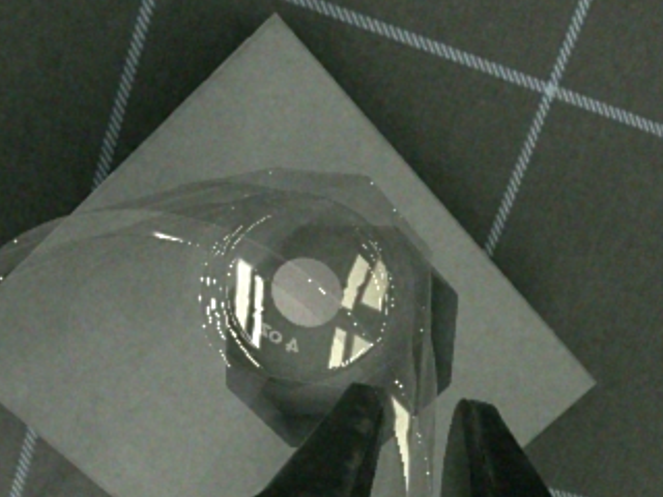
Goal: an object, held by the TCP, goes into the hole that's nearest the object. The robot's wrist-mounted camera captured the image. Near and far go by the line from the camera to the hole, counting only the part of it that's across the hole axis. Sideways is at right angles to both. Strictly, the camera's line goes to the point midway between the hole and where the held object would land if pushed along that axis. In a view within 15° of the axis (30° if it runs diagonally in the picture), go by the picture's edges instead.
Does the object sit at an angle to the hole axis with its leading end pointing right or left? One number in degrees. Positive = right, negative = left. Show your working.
Leading end at [315, 282]
50 mm back along its center line: [226, 392]
If it were straight, that would be at [365, 363]
The difference has a component of 135.7 px left
At about 7.09 px/mm, that's 135.7 / 7.09 = 19.1 mm
Its tail end leans asin(19.1 / 50) = 22° that way, so its leading end points right
Final answer: +22

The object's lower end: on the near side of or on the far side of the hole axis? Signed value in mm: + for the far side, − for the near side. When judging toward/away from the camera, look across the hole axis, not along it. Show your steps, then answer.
Leading end at [315, 282], hole at [342, 340]
Gap along the axis ≈ 15.9 mm
Pushed straight in, it lands at [305, 265]
Its miss has a component of 83.3 px to the near side
Scale that way ≈ 4.37 px/mm
Offset = 83.3 / 4.37 = 19.1 mm
Final answer: -19.1
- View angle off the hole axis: 20 deg
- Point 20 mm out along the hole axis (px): [359, 370]
